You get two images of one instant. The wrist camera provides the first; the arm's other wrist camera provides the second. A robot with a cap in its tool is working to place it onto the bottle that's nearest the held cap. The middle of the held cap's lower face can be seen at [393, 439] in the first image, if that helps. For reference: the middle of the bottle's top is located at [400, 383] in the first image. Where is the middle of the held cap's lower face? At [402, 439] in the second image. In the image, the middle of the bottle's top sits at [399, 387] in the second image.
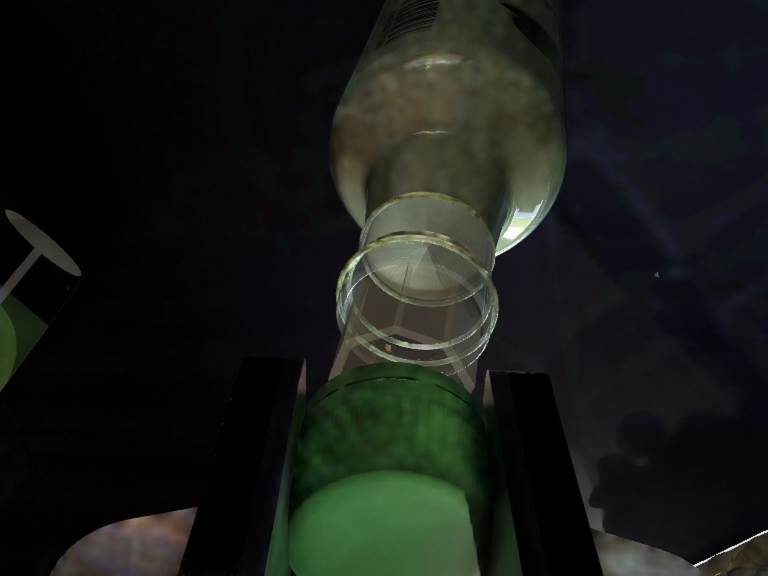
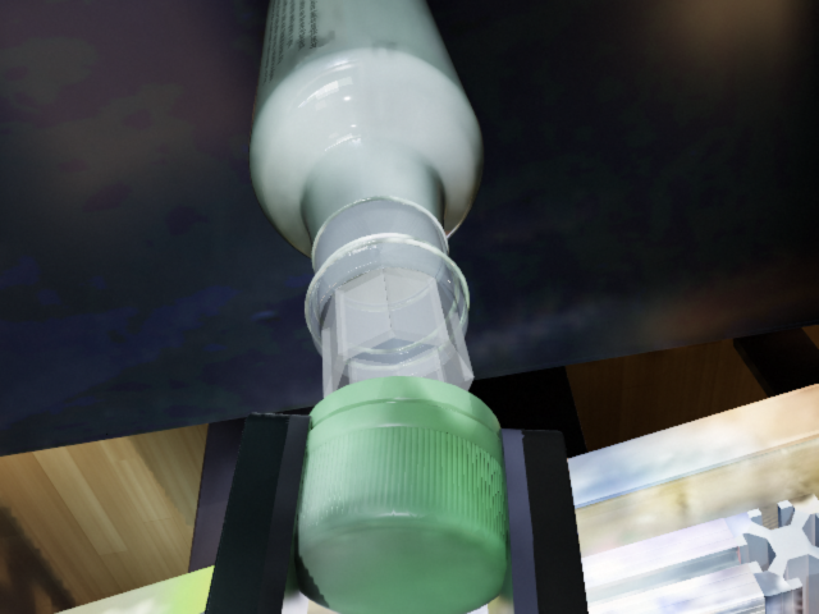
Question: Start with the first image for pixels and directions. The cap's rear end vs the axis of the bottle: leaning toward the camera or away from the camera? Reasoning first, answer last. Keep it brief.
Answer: If it were straight, the cap would be seen about 48° from end-on
It's seen about 40° from end-on
Its rear end leans 48 - 40 = 8° toward the camera, so its leading end points away from the camera
So: Toward

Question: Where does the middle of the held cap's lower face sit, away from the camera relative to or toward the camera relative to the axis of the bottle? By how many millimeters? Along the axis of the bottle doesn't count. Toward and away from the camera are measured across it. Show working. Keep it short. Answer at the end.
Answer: The first image: leading end at [393, 439], bottle at [400, 383]
The second image: leading end at [402, 439], bottle at [399, 387]
Let g be the gap along the axis, d the offset away from the first image's camera, and s the offset to the right in the first image
s ≈ 0.5 mm
In the first image it looks 7.4 mm out along the axis: 0.69 g + 0.72 d = 7.4
In the second image it looks 6.5 mm out along the axis: 0.69 g - 0.71 d - 0.16 s = 6.5
Solving: g = 10.1 mm, d = 0.6 mm
So: Away, 0.6 mm

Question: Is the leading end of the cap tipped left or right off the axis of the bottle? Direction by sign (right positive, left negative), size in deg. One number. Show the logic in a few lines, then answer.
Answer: Leading end at [393, 439]
10 mm back along its center line: [391, 493]
If it were straight, that would be at [381, 499]
The difference has a component of 8.6 px right
At about 8.25 px/mm, that's 8.6 / 8.25 = 1.0 mm
Its rear end leans asin(1.0 / 10) = 6° that way, so its leading end points left
So: -6
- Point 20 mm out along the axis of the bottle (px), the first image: [378, 495]
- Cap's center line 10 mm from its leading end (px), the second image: [401, 509]
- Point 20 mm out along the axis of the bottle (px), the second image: [415, 504]
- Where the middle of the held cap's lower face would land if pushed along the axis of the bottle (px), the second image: [395, 384]
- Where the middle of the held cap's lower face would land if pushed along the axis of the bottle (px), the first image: [403, 386]
